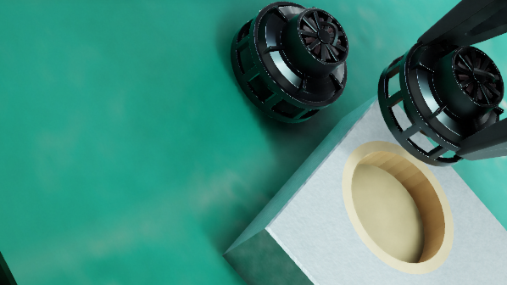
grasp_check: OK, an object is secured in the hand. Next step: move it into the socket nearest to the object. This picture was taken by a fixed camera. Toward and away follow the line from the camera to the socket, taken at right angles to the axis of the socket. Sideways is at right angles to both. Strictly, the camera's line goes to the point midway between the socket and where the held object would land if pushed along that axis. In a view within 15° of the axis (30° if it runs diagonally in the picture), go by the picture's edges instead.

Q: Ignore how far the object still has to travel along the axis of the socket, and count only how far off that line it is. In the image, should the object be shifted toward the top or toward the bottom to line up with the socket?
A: Toward the bottom

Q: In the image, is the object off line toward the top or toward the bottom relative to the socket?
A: Toward the top

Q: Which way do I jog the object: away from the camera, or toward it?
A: toward

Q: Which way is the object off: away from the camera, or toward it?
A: away

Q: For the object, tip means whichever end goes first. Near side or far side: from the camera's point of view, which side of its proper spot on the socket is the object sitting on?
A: Far side
